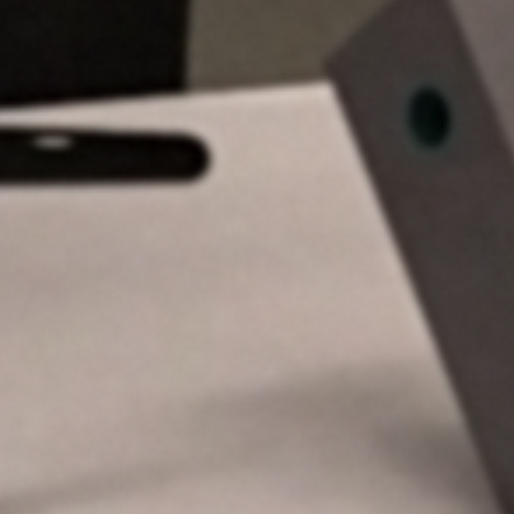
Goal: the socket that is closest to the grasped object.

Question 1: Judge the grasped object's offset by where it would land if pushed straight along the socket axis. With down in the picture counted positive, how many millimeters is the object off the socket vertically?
2 mm
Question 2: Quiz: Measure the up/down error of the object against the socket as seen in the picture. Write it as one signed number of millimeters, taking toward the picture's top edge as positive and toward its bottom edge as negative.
-2 mm
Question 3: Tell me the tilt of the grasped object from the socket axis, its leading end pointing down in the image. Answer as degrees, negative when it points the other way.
6
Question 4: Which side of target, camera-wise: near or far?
Far.
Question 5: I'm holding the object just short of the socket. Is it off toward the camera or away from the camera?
It's off away from the camera.
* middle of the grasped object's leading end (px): (207, 159)
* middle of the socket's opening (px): (428, 118)
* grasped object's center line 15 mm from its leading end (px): (81, 157)
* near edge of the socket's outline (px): (450, 115)
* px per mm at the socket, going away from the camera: 6.0
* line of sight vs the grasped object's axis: 53°
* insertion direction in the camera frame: [0.68, -0.12, 0.72]
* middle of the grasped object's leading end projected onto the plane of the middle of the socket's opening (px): (413, 136)
